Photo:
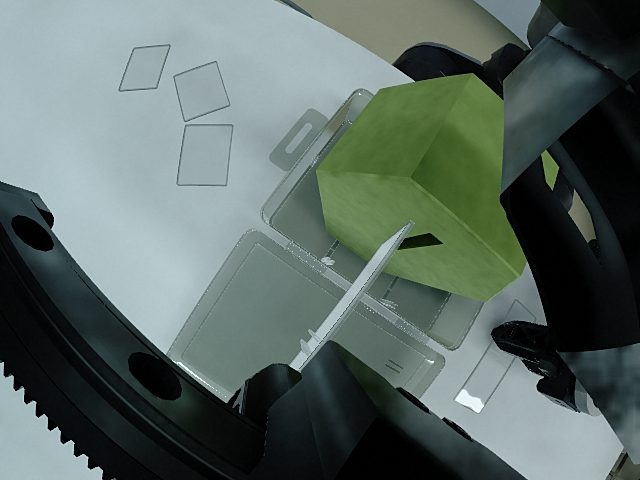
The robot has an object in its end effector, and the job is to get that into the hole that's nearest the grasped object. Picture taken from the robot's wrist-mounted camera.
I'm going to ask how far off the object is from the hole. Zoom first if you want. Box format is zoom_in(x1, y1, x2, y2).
zoom_in(230, 150, 470, 390)
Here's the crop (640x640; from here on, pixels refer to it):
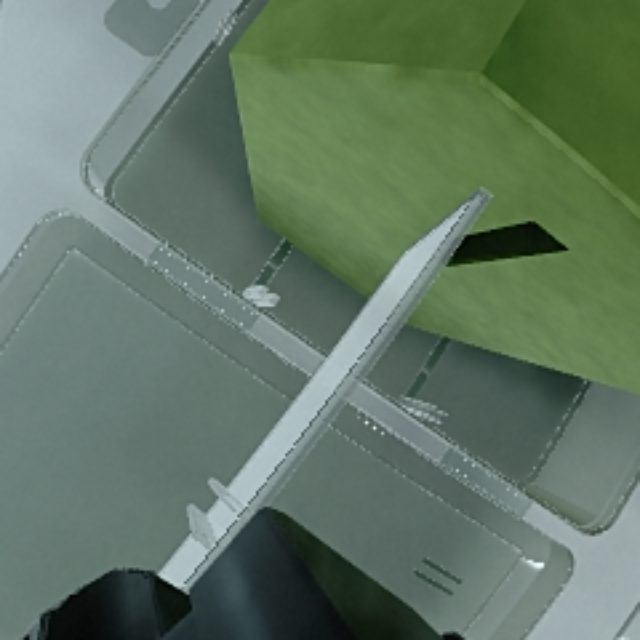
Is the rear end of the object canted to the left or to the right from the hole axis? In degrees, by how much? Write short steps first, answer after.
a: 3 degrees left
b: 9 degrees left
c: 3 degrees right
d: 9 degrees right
Leading end at (440, 228)
50 mm back along its center line: (243, 493)
If it were straight, that would be at (258, 502)
The difference has a component of 15.9 px to the left
At about 6.86 px/mm, that's 15.9 / 6.86 = 2.3 mm
Its rear end leans asin(2.3 / 50) = 3° that way, so its leading end points to the right
So: a
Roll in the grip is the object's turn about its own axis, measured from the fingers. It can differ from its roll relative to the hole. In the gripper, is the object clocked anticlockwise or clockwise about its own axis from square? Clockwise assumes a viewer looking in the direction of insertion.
anticlockwise
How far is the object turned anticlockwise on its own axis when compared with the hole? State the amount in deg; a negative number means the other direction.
8
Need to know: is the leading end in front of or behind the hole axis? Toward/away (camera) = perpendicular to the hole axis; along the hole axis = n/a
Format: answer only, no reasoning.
in front
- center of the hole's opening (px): (483, 247)
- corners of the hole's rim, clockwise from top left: (418, 245), (533, 220), (570, 250), (447, 266)
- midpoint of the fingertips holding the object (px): (138, 611)
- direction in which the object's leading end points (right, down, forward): [0.61, -0.76, 0.23]
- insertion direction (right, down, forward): [0.57, -0.81, 0.15]
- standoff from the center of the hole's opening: 3.3 mm
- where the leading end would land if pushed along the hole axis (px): (451, 211)
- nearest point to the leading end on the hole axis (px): (473, 264)
